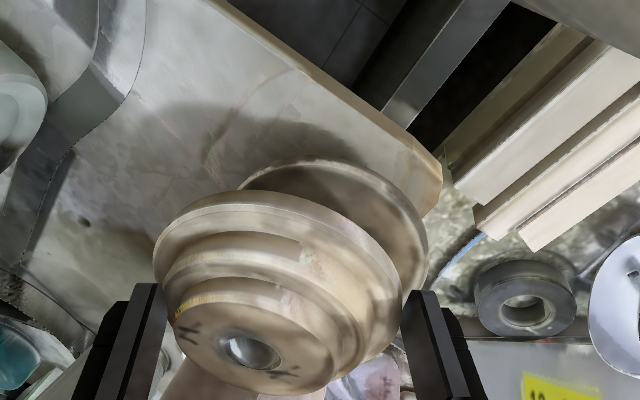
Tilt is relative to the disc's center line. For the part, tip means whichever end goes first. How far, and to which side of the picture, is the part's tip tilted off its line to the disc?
3° to the left
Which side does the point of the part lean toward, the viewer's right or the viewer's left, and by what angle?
The viewer's left, 3°
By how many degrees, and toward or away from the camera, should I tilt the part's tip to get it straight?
6 degrees, away from the camera.
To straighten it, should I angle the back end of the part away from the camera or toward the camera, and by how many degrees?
Toward the camera, 6 degrees
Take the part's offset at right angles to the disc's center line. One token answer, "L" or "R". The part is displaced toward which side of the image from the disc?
L
